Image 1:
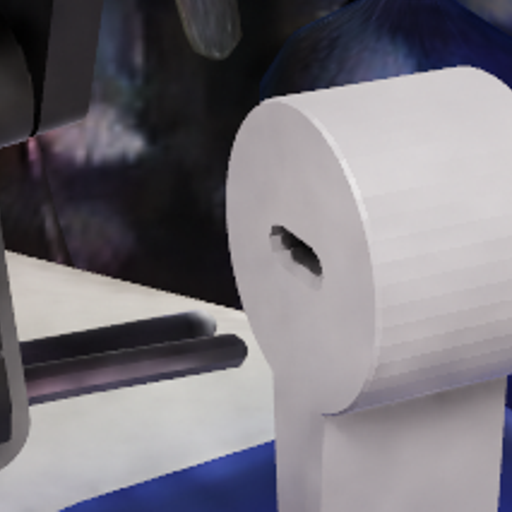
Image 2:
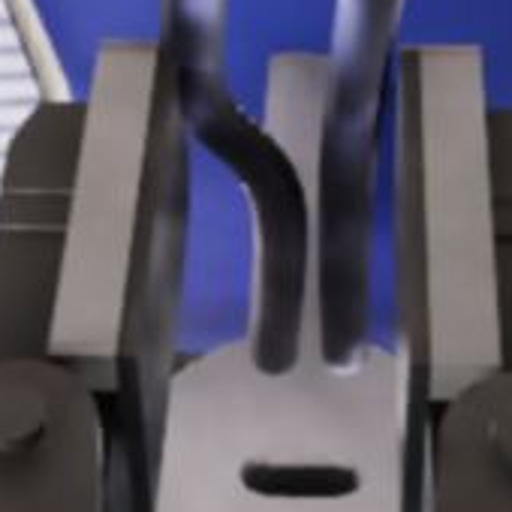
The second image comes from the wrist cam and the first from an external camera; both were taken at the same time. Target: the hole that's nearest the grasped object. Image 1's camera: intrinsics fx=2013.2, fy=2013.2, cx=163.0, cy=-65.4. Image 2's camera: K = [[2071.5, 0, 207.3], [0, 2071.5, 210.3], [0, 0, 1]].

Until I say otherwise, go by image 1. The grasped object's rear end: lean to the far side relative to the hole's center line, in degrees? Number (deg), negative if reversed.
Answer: -1

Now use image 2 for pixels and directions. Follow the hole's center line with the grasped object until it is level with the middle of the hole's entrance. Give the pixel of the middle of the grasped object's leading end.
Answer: (306, 406)

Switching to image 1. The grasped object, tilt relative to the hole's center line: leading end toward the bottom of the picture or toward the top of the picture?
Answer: down

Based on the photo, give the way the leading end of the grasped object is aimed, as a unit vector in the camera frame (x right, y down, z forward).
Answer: [0.91, -0.08, 0.41]

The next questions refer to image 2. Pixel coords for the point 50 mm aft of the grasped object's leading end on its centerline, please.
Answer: (326, 74)

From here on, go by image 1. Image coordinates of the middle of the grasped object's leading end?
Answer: (229, 335)

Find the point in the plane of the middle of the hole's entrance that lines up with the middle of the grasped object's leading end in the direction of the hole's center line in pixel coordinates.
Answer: (293, 321)

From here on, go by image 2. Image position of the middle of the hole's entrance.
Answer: (301, 475)

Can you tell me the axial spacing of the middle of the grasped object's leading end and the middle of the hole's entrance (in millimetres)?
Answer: 8 mm

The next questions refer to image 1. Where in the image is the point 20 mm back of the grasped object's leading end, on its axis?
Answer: (69, 363)

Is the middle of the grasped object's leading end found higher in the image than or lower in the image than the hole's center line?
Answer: lower

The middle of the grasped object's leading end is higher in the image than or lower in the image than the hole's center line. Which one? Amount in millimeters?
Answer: lower, 7 mm

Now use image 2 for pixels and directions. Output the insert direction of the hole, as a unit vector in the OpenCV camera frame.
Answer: [0.01, 0.59, 0.81]

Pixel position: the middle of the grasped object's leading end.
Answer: (308, 365)

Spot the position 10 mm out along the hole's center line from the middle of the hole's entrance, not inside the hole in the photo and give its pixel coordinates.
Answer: (304, 427)

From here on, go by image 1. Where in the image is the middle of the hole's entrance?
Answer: (295, 256)

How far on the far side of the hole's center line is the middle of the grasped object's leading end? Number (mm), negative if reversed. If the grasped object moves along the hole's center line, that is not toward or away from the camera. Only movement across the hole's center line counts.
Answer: 4

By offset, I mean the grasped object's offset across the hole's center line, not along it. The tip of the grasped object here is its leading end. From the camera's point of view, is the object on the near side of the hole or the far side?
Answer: The far side.
